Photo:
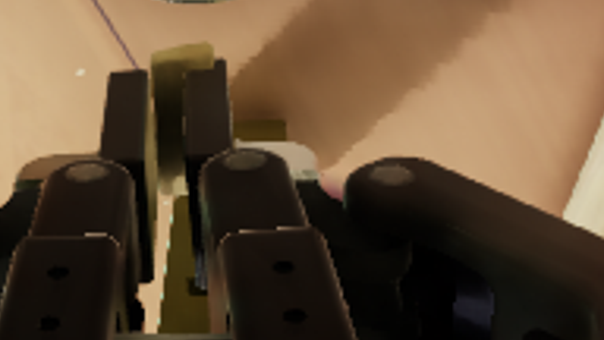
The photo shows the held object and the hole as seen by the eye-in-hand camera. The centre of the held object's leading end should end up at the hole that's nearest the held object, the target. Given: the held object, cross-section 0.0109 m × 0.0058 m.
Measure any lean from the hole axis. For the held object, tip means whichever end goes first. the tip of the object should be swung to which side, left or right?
right

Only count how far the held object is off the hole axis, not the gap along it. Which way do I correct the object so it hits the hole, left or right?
right

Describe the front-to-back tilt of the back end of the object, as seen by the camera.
Leaning toward the camera

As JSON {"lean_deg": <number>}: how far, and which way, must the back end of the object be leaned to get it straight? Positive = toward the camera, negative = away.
{"lean_deg": -5}

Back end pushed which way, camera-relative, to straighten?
Away from the camera.
